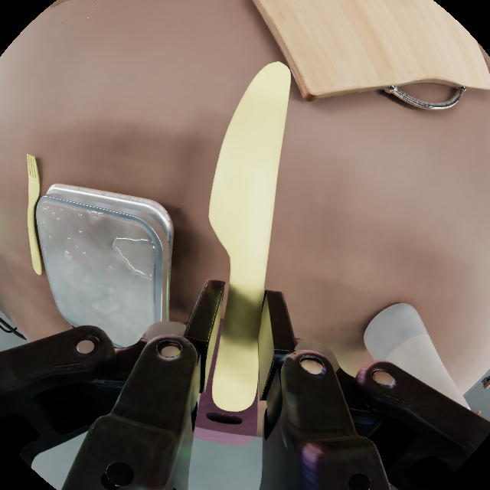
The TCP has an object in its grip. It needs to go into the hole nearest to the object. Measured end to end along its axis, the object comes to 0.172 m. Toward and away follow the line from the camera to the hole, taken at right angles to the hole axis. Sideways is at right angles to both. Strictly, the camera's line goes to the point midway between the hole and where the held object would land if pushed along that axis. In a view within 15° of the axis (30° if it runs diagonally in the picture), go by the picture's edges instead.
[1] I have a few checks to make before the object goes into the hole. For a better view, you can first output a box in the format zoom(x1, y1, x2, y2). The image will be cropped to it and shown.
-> zoom(190, 300, 370, 480)
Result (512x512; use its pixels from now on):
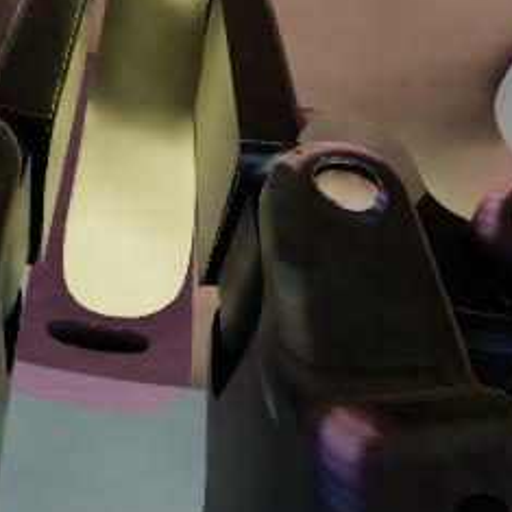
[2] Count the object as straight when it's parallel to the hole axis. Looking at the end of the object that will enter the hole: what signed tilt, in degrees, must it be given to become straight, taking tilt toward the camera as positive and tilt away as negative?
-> -4°
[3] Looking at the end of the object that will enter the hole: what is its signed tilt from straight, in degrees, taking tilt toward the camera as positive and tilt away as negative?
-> 4°
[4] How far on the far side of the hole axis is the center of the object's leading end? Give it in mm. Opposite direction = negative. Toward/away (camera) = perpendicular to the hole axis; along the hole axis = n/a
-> -0.4
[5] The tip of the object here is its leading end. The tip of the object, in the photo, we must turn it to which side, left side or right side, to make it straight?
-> left
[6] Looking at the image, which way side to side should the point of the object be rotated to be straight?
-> Left
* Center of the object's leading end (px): [118, 312]
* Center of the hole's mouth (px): [98, 337]
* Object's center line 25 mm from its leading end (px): [129, 241]
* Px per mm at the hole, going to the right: 4.3
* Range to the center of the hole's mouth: 15.4 cm
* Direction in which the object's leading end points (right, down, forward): [-0.11, 0.97, 0.21]
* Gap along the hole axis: 18.9 mm
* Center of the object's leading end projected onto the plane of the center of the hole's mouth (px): [97, 338]
